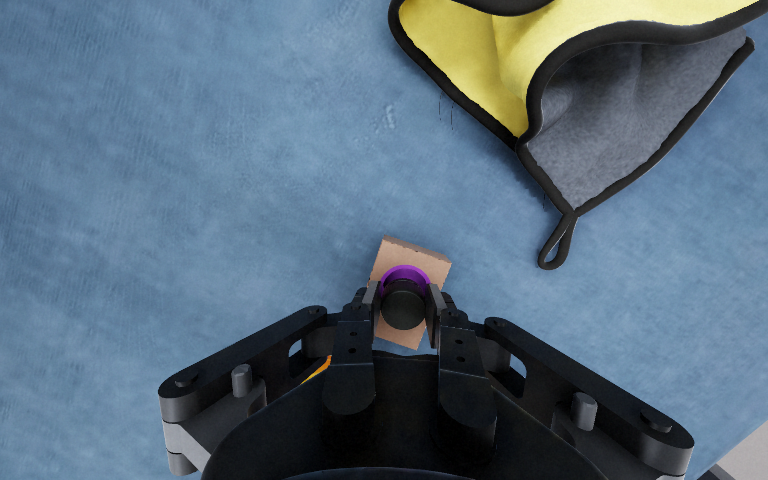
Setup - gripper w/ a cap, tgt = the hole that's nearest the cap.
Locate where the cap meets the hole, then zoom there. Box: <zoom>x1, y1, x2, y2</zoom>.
<zoom>360, 240, 460, 340</zoom>
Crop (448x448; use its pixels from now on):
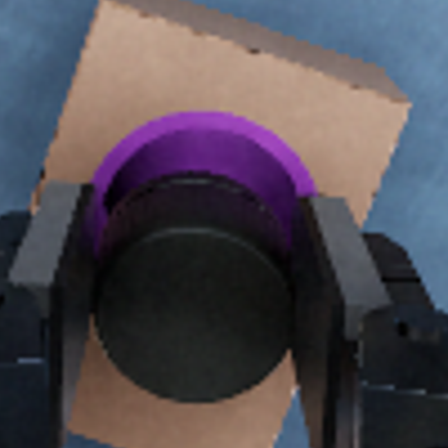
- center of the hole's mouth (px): (201, 225)
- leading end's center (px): (192, 257)
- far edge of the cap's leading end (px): (198, 341)
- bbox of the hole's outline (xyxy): [101, 128, 303, 319]
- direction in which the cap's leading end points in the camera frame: [0.06, -0.26, 0.97]
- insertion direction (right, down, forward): [0.06, -0.17, 0.98]
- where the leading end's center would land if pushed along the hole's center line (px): (192, 252)
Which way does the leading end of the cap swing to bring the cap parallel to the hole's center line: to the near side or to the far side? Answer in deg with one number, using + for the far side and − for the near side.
5
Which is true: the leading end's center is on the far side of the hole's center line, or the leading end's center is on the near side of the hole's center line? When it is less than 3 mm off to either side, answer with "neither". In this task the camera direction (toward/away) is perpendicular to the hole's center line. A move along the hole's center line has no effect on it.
far side
